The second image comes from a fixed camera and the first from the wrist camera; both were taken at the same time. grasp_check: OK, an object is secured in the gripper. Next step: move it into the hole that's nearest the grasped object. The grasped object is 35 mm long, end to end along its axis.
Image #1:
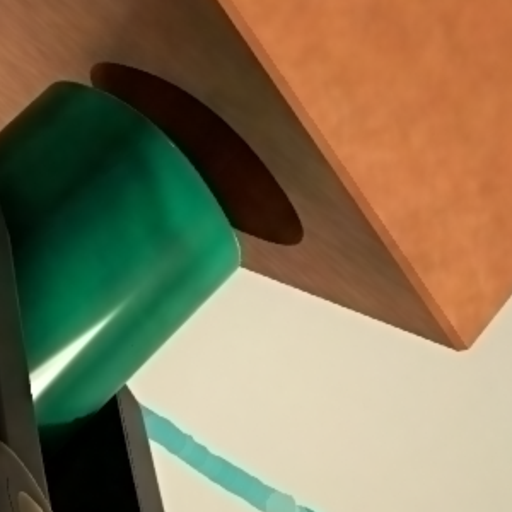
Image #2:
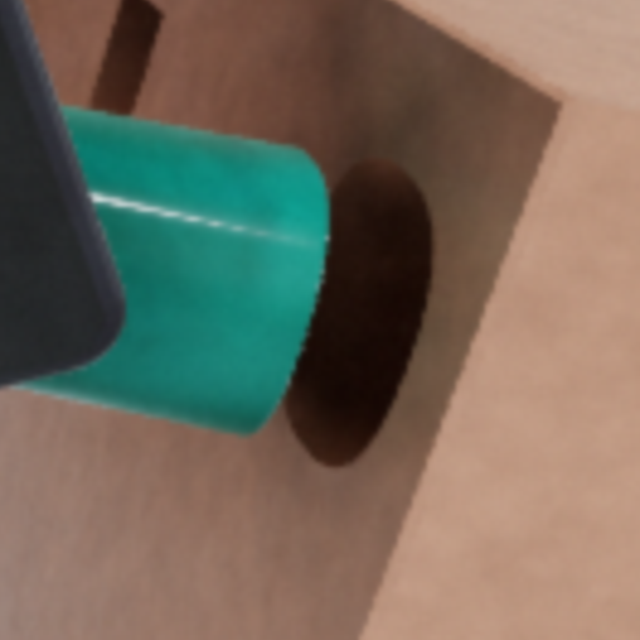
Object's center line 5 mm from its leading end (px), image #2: (188, 275)
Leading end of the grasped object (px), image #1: (145, 174)
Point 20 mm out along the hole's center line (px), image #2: (17, 246)

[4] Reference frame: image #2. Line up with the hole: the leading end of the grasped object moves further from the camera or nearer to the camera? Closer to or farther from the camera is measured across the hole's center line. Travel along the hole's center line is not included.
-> Nearer

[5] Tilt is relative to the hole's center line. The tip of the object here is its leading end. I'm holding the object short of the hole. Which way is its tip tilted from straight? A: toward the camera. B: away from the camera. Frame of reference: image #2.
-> A

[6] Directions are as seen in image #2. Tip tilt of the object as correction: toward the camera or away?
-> As correction, the tip should be tilted 4.8° away from the camera.
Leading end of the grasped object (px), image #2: (273, 291)
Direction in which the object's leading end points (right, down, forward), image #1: [0.70, -0.66, 0.28]
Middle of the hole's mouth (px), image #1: (194, 154)
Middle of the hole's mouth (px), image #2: (351, 310)
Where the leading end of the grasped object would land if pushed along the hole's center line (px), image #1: (178, 136)
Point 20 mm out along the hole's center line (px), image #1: (21, 353)
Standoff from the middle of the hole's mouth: 4 mm
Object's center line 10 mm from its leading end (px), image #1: (51, 265)
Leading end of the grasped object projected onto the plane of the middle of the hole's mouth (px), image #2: (339, 304)
